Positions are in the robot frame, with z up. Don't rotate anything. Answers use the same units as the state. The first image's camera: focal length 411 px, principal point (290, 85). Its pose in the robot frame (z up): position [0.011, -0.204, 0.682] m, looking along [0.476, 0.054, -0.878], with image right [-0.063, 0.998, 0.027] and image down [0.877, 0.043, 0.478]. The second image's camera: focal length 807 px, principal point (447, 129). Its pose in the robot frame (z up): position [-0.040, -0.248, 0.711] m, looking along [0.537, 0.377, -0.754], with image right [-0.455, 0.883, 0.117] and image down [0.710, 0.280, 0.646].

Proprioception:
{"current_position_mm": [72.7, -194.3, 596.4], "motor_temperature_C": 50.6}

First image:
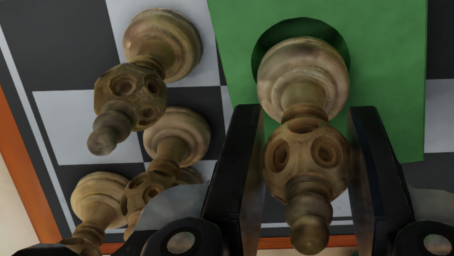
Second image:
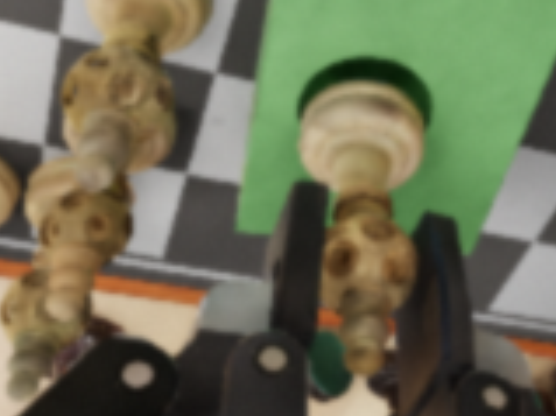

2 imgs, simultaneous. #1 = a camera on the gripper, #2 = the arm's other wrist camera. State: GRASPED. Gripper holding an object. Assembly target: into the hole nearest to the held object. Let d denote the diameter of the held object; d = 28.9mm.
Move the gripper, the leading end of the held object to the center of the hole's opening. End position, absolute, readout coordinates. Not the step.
[68.9, -195.2, 596.1]
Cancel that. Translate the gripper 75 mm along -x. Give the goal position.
[-2.3, -194.3, 596.4]
